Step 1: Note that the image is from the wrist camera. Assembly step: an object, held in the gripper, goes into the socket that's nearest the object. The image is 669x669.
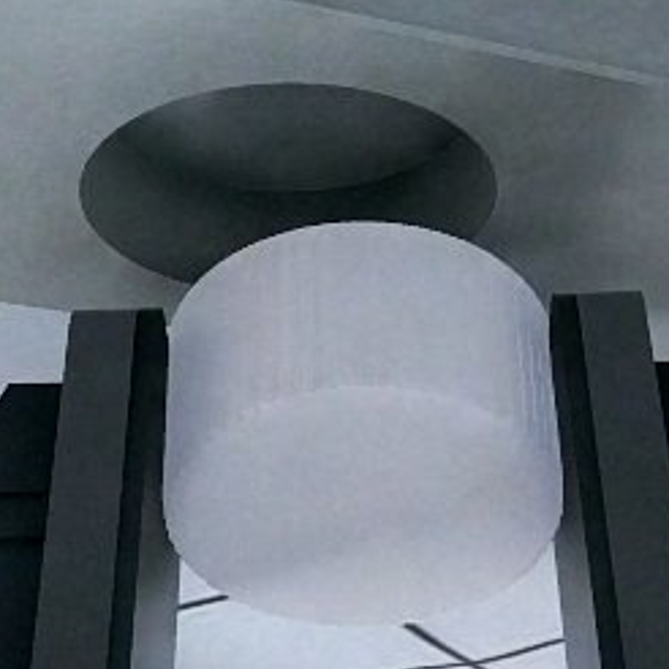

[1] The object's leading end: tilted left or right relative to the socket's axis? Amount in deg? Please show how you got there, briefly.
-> Leading end at (359, 355)
10 mm back along its center line: (361, 451)
If it were straight, that would be at (362, 468)
The difference has a component of 1.1 px left
At about 12.69 px/mm, that's 1.1 / 12.69 = 0.1 mm
Its rear end leans asin(0.1 / 10) = 1° that way, so its leading end points right
Final answer: 1° right
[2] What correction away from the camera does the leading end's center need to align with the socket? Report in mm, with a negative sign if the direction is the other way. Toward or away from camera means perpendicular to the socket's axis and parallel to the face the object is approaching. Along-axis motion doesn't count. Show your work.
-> Leading end at (359, 355), socket at (289, 199)
Gap along the axis ≈ 7.3 mm
Pushed straight in, it lands at (357, 276)
Its miss has a component of 77.9 px away from the camera
Scale that way ≈ 6.13 px/mm
Offset = 77.9 / 6.13 = 12.7 mm
Final answer: -12.7
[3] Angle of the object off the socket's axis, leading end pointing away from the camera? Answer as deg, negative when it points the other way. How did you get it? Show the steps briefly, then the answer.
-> If it were straight, the object would be seen about 64° from end-on
It's seen about 49° from end-on
Its rear end leans 64 - 49 = 15° toward the camera, so its leading end points away from the camera
Final answer: 15
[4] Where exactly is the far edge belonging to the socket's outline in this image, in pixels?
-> (293, 296)
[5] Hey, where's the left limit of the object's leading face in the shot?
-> (167, 357)
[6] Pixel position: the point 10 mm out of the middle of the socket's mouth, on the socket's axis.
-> (290, 314)
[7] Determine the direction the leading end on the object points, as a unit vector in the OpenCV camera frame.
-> [-0.02, -0.76, 0.65]
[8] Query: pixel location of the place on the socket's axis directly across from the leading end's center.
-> (289, 282)
